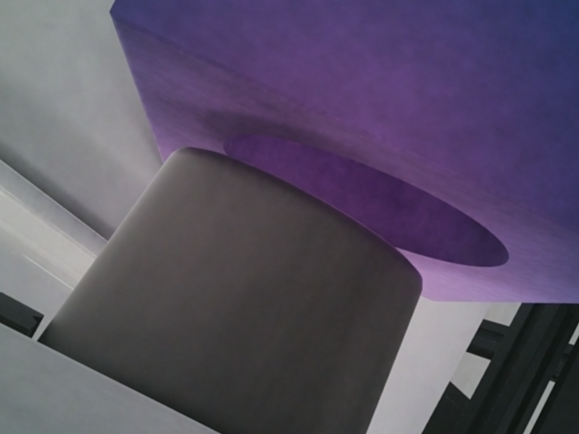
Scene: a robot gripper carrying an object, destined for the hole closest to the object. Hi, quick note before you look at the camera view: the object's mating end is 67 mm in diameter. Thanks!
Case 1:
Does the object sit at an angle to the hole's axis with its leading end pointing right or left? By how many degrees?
Right, 5 degrees

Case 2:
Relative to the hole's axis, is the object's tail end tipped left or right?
Left

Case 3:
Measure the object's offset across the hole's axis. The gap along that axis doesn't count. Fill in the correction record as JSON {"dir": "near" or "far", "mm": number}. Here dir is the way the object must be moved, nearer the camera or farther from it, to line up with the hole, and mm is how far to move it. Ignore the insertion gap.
{"dir": "far", "mm": 13.4}

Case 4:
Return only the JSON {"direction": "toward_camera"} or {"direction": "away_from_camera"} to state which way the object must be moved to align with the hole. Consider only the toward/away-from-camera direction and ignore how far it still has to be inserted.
{"direction": "away_from_camera"}

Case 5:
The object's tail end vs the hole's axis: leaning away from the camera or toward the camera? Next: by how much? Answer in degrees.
0 degrees

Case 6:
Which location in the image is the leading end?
(300, 215)

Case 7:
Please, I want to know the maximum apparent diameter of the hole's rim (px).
307 px

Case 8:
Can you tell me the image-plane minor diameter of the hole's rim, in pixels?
66 px

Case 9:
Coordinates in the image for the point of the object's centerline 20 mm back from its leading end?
(256, 296)

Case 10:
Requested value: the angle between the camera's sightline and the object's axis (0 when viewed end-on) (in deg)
81 degrees

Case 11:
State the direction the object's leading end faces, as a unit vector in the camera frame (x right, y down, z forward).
[0.47, -0.87, 0.15]

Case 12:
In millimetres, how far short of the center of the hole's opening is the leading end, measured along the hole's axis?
10.1 mm

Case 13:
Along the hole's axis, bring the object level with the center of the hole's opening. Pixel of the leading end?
(318, 174)

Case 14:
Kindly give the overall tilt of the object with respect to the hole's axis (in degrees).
5 degrees
